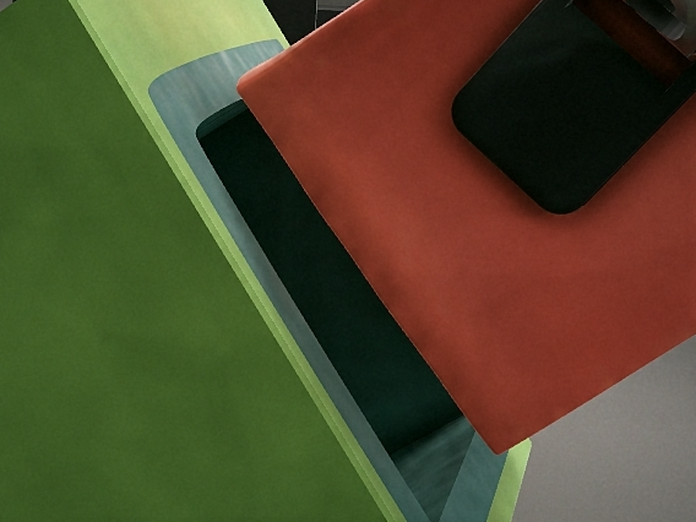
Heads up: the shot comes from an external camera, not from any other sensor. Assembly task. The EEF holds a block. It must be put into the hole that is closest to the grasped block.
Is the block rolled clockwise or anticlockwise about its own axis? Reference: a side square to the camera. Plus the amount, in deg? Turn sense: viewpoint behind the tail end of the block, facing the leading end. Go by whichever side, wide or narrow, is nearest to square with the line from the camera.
3° anticlockwise
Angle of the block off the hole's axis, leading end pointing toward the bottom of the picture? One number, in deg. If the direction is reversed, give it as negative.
4
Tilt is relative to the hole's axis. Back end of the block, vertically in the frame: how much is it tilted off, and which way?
4°, up
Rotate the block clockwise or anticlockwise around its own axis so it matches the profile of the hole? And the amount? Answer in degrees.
1° clockwise
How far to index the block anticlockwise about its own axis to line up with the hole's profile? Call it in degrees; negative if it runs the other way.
-1
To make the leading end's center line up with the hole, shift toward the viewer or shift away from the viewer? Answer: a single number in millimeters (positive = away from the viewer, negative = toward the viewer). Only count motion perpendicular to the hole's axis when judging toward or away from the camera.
-1.8
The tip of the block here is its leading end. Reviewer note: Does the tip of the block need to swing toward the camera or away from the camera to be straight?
The tip needs to swing 2° away from the camera.
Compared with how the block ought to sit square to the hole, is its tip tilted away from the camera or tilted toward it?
Toward it
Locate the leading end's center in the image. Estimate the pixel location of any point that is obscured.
(386, 231)
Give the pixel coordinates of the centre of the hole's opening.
(354, 276)
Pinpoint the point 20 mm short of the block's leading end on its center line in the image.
(493, 157)
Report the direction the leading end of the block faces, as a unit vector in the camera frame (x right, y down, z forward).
[-0.79, 0.56, 0.24]
